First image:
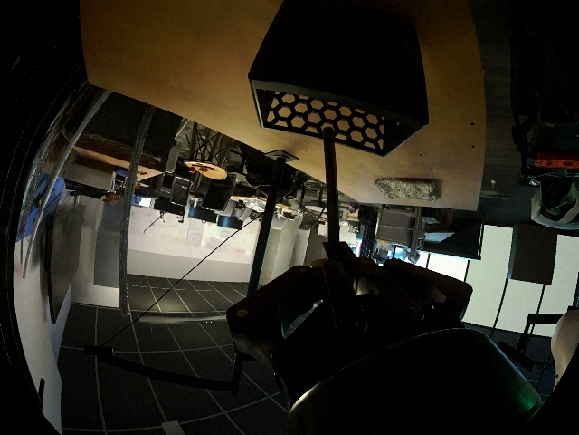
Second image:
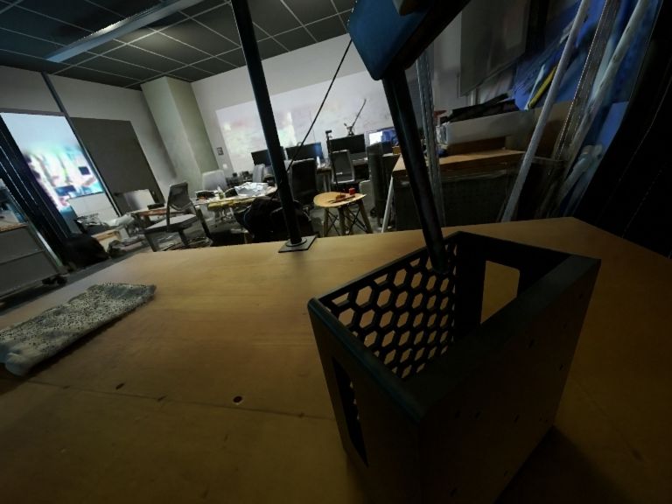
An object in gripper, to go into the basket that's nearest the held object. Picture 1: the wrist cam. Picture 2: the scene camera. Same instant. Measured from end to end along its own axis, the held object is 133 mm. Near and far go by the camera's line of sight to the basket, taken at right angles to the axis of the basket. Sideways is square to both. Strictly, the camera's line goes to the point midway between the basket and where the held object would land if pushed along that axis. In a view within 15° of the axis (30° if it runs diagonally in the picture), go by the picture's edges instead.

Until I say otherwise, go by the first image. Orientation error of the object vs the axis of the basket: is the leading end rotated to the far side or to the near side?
Near side
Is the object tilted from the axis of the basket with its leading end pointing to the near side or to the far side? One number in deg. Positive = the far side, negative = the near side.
-4
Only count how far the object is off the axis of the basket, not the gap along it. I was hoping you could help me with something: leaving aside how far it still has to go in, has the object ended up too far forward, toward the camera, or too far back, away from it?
back
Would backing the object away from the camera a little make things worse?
Yes
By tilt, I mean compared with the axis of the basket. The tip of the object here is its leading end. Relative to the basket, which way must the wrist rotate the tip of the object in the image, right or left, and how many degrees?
Right, 13 degrees
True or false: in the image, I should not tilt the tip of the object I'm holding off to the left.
True
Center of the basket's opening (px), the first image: [331, 124]
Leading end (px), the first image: [327, 128]
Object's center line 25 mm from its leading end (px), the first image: [330, 155]
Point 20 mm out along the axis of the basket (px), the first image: [328, 145]
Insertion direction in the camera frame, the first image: [0.21, -0.98, 0.07]
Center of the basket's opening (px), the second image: [444, 277]
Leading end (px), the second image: [441, 269]
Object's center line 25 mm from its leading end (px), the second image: [432, 230]
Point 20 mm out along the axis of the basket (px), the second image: [444, 243]
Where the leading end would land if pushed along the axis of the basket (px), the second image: [441, 273]
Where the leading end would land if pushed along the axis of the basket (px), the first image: [328, 125]
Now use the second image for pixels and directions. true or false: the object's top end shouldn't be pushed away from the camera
false
